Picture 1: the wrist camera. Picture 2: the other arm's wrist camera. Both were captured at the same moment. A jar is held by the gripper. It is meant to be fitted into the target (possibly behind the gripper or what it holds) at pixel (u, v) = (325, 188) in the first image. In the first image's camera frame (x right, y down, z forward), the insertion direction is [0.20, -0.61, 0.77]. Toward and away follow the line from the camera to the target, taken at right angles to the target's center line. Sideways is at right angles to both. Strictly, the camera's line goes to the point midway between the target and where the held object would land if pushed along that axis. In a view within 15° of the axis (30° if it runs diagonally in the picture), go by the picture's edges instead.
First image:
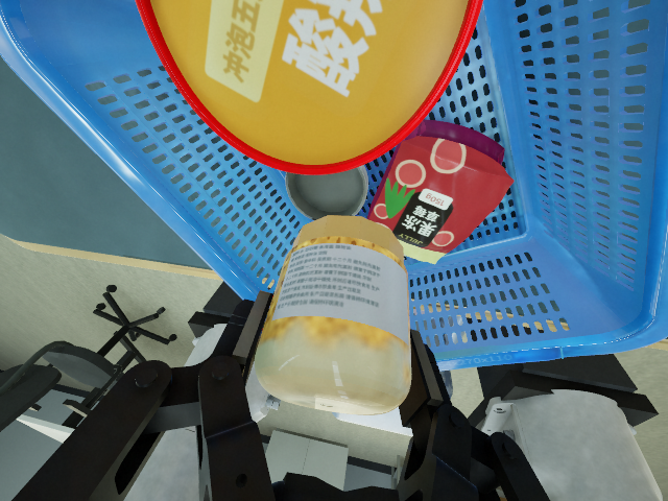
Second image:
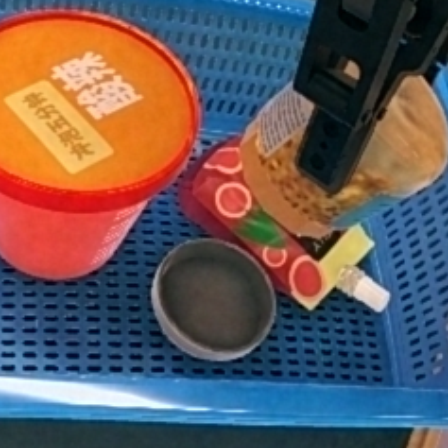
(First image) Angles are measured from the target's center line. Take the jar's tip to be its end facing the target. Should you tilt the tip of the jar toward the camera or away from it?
away
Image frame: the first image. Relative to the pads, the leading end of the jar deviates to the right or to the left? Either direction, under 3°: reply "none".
none
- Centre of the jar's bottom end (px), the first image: [347, 253]
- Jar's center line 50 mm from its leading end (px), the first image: [335, 338]
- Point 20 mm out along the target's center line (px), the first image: [319, 199]
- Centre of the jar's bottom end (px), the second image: [294, 176]
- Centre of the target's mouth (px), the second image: [217, 293]
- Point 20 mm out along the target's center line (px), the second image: [229, 278]
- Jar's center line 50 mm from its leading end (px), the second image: [364, 127]
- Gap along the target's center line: 79.7 mm
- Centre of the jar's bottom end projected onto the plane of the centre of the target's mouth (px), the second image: [240, 253]
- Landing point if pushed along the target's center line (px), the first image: [362, 193]
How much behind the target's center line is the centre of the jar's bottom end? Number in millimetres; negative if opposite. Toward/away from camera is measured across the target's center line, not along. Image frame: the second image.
+31.5
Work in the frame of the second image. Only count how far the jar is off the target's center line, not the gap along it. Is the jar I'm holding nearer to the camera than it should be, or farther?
It's farther than it should be.
